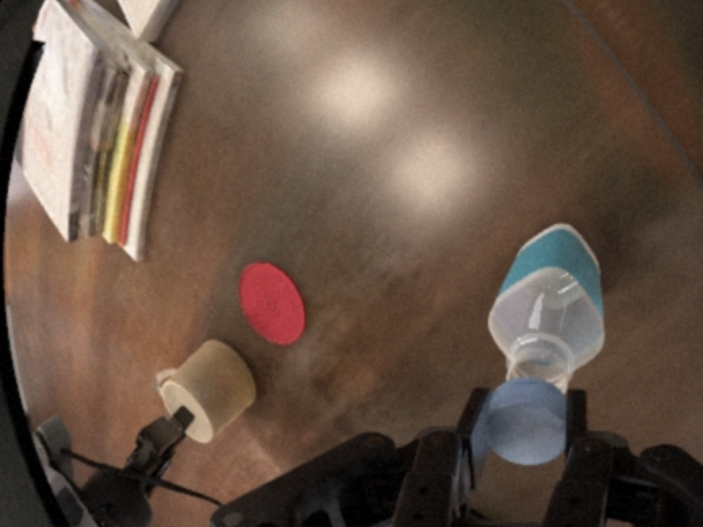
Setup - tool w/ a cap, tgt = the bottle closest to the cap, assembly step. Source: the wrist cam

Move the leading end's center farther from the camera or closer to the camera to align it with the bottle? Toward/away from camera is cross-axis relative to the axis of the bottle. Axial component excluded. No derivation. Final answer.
farther
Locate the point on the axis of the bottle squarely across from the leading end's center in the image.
(530, 418)
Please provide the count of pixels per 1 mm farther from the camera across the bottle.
1.9
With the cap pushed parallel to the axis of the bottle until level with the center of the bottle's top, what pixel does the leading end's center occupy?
(535, 375)
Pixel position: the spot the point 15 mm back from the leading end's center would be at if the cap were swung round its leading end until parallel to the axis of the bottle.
(524, 436)
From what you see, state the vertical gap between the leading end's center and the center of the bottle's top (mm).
24.1 mm
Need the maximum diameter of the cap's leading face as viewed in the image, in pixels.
81 px
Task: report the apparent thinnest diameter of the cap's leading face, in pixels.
64 px
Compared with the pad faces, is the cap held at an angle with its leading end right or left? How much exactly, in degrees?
left, 1°
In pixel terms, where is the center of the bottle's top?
(536, 383)
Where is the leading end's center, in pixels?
(529, 410)
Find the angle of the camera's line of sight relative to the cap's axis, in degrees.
37°
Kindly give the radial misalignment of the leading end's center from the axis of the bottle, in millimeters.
4.4 mm
